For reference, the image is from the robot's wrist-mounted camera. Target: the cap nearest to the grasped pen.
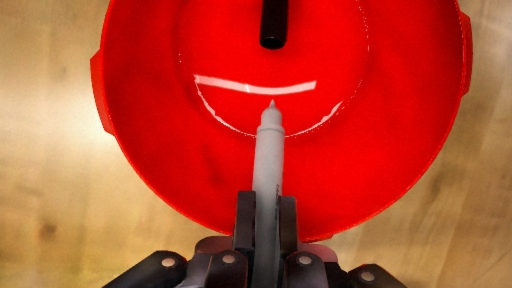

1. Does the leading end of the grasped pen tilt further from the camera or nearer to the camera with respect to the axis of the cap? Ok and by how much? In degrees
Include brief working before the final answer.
If it were straight, the grasped pen would be seen about 68° from end-on
It's seen about 57° from end-on
Its back end leans 68 - 57 = 11° nearer to the camera, so its leading end points further from the camera
Answer: 11° further

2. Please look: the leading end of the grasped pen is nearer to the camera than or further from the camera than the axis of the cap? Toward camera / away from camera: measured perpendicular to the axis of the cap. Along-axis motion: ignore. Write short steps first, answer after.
Leading end at (272, 100), cap at (272, 43)
Gap along the axis ≈ 28.0 mm
Pushed straight in, it lands at (276, 41)
Its miss has a component of 2.8 px nearer to the camera
Scale that way ≈ 1.07 px/mm
Offset = 2.8 / 1.07 = 2.6 mm
Answer: Nearer

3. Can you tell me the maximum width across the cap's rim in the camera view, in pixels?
23

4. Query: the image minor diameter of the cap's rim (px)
11

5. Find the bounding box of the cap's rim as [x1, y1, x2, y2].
[260, 38, 283, 49]

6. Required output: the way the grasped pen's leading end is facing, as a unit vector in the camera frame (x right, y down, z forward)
[0.07, -0.88, 0.47]

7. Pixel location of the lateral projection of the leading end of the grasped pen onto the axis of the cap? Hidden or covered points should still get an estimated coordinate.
(268, 102)
